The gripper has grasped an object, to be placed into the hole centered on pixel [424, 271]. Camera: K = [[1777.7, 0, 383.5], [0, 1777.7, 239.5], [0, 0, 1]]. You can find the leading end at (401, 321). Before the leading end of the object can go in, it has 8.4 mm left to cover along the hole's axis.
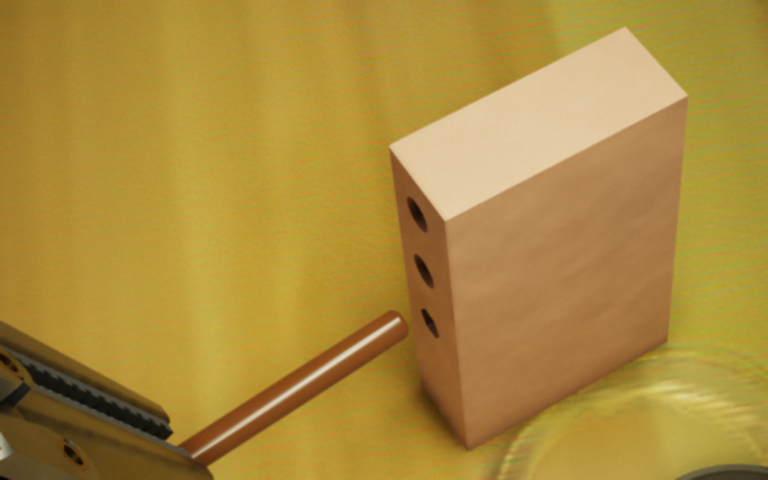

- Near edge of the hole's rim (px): (428, 269)
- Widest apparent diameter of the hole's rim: 39 px
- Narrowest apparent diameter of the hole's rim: 9 px
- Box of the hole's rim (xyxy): [414, 254, 434, 288]
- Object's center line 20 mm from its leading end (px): (317, 375)
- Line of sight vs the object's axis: 74°
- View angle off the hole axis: 76°
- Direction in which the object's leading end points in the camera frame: [0.81, -0.51, 0.29]
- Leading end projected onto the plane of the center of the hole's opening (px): (438, 302)
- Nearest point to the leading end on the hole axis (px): (386, 290)
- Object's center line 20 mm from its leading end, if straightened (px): (311, 368)
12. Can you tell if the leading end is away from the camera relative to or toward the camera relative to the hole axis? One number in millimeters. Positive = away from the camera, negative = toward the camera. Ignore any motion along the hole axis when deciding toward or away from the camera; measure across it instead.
1.2
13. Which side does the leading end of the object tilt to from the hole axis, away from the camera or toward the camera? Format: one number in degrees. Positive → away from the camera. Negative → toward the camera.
4
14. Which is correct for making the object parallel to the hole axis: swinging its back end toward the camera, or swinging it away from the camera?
Away
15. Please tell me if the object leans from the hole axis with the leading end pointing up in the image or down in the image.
Up
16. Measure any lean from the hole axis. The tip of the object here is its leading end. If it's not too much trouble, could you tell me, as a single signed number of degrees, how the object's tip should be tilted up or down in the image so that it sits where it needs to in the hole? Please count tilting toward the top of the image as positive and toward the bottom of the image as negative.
-5°
